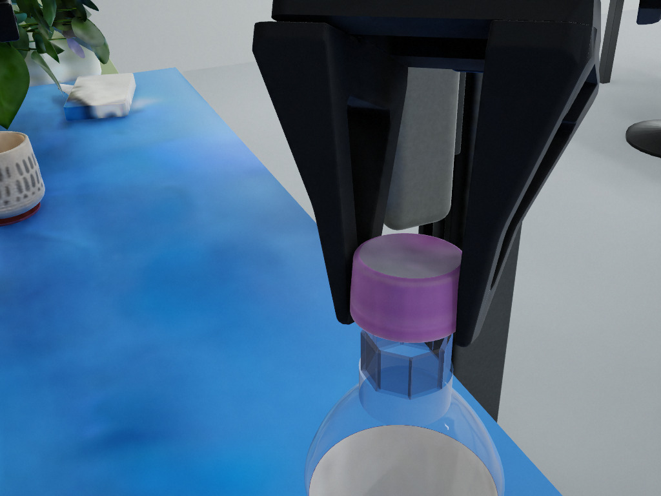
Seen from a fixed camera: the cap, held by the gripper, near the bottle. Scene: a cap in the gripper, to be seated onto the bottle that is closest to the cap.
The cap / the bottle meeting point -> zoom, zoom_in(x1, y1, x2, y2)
zoom_in(340, 200, 510, 370)
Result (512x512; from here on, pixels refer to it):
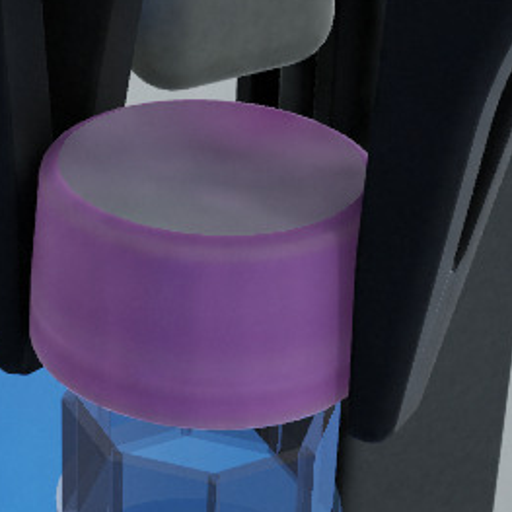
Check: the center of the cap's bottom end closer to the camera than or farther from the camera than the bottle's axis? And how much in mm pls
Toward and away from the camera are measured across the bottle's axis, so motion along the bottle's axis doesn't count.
0.4 mm farther
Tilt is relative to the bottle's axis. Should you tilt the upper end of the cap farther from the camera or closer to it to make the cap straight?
closer
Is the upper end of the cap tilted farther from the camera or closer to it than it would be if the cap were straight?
farther
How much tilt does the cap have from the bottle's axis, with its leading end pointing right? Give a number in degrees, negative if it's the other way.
-1
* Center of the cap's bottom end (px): [201, 337]
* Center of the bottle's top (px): [201, 395]
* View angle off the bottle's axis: 53 degrees
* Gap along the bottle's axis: 6.0 mm
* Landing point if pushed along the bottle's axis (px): [199, 392]
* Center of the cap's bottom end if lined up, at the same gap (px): [203, 340]
